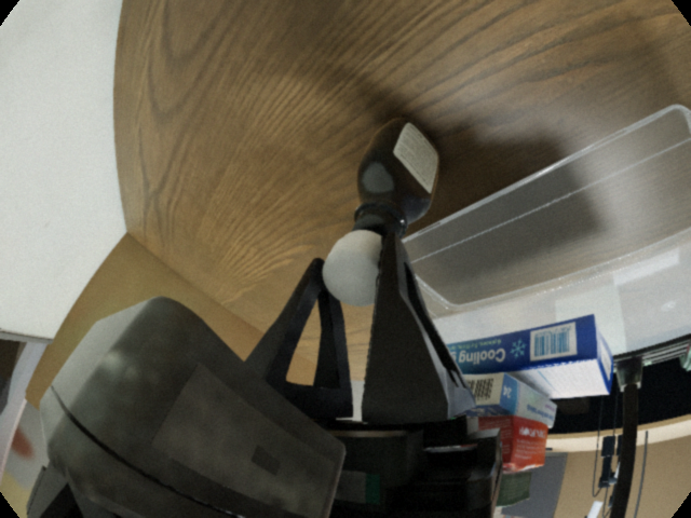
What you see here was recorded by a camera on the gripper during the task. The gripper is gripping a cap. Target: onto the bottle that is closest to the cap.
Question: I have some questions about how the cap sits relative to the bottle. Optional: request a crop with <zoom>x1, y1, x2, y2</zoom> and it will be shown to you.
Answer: <zoom>330, 190, 460, 320</zoom>
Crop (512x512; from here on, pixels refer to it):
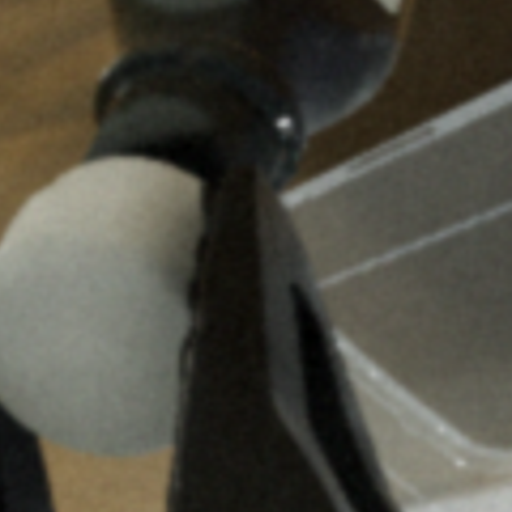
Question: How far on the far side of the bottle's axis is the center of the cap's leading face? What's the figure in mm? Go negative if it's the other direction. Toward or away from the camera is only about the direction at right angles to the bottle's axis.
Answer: 0.8
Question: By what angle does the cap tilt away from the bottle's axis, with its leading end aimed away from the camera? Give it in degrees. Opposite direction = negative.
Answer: 23
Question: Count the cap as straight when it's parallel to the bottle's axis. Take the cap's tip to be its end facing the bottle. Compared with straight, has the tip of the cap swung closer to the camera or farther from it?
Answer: farther
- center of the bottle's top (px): (163, 212)
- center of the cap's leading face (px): (137, 263)
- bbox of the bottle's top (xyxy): [73, 144, 255, 274]
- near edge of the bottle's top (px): (187, 153)
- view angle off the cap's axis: 32°
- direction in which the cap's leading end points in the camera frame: [0.28, -0.48, 0.83]
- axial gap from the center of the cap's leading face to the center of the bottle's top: 8.2 mm
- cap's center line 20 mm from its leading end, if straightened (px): (82, 395)
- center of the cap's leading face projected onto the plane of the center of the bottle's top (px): (157, 215)
